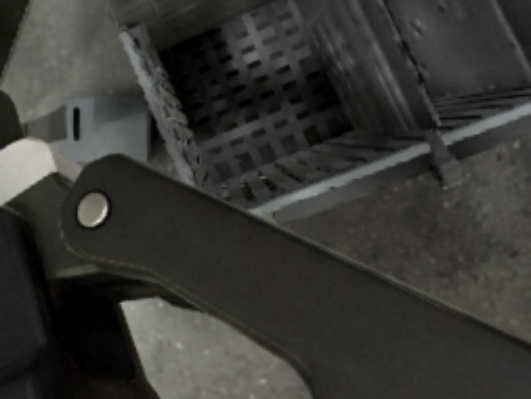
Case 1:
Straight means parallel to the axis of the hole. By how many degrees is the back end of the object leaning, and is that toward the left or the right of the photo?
2°, toward the right.
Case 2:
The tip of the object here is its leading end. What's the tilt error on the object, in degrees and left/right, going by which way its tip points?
2° left
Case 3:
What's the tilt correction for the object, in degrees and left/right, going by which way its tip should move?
2° right
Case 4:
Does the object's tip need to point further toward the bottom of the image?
Yes
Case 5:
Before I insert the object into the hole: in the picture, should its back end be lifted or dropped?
Lifted
